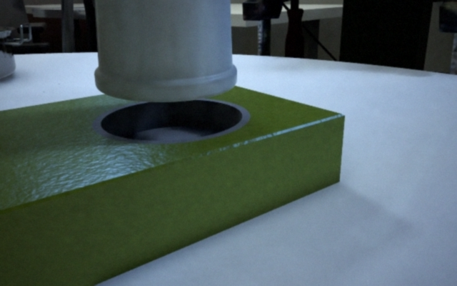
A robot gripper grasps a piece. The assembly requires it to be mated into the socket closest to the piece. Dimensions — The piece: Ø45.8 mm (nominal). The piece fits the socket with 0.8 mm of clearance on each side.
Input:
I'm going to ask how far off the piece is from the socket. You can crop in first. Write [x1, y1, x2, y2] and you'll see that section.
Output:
[40, 0, 290, 250]
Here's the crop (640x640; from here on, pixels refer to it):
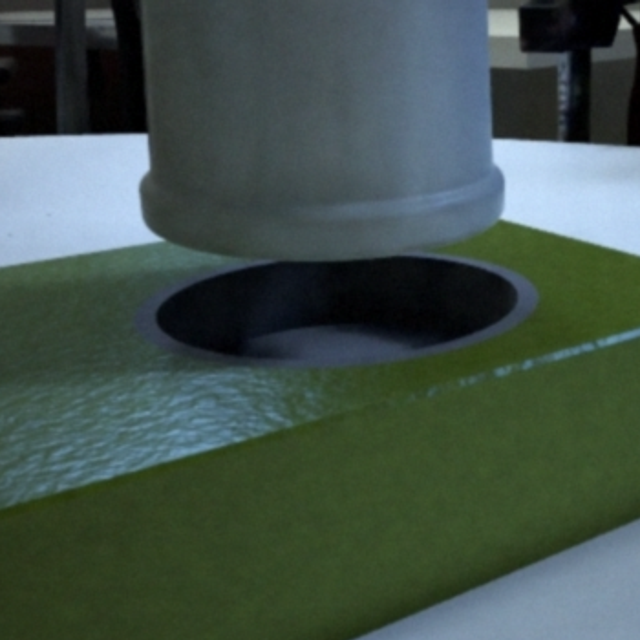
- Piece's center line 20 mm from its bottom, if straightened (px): [316, 53]
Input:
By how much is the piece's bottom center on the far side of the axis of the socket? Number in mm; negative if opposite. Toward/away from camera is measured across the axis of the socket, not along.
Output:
0.4
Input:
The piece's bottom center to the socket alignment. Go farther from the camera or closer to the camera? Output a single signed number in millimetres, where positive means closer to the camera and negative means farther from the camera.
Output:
0.4
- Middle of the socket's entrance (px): [340, 298]
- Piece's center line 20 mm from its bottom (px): [319, 53]
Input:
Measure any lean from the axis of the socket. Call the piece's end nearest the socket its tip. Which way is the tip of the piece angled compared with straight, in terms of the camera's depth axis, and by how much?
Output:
Away from the camera, 2.2°
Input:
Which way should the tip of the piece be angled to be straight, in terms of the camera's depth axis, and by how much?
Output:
Toward the camera, 2.2°
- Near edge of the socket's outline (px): [345, 358]
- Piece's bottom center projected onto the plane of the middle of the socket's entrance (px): [333, 298]
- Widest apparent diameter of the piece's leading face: 359 px
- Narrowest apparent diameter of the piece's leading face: 88 px
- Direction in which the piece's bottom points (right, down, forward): [-0.01, 0.93, 0.38]
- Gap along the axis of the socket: 11.4 mm
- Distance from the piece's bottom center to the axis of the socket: 1.0 mm
